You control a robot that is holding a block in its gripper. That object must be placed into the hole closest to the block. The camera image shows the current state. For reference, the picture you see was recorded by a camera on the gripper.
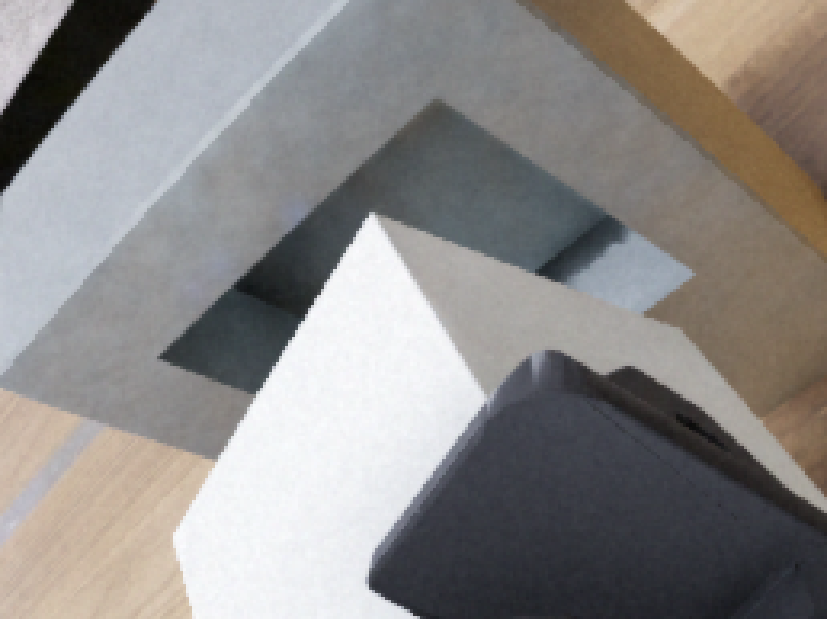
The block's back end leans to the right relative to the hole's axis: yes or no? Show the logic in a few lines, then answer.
Leading end at (435, 432)
10 mm back along its center line: (459, 475)
If it were straight, that would be at (449, 485)
The difference has a component of 12.0 px to the right
At about 6.43 px/mm, that's 12.0 / 6.43 = 1.9 mm
Its back end leans asin(1.9 / 10) = 11° that way, so its leading end points to the left
=> Yes

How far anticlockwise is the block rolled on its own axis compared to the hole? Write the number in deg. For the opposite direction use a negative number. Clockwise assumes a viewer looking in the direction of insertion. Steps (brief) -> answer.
Across its leading end, its midline runs from (340, 563) to (546, 277)
Matched to the hole, that would run from (320, 559) to (565, 286)
So it's rolled about 8° anticlockwise
=> 8

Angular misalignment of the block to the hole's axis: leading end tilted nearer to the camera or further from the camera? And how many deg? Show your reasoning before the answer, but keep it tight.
If it were straight, the block would be seen about 59° from end-on
It's seen about 49° from end-on
Its back end leans 59 - 49 = 10° nearer to the camera, so its leading end points further from the camera
=> 10° further
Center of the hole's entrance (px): (436, 315)
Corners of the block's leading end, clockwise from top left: (370, 210), (681, 328), (480, 581), (171, 536)
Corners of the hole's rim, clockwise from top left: (156, 358), (435, 96), (695, 273), (437, 460)
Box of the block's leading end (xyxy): [171, 210, 681, 581]
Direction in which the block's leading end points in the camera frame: [-0.39, -0.54, 0.75]
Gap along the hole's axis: 23.6 mm
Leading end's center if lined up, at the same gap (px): (467, 427)
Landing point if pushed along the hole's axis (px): (406, 320)
